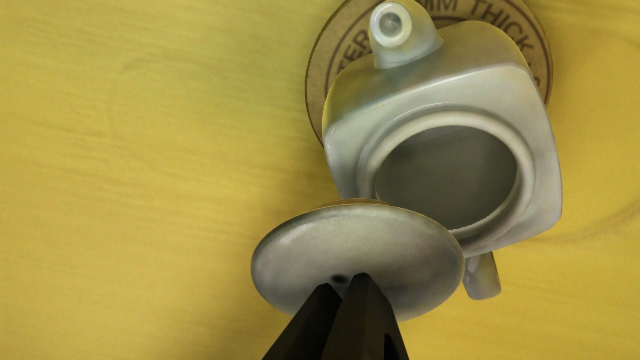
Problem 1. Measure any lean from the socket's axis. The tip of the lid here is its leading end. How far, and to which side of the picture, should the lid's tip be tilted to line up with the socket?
2.2° to the right

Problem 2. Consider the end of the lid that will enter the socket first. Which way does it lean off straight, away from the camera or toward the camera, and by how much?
Toward the camera, 14.2°

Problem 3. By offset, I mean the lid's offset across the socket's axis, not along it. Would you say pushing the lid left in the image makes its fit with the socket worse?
Yes

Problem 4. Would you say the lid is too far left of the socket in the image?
Yes

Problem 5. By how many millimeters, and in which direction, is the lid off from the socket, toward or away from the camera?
6.3 mm away from the camera
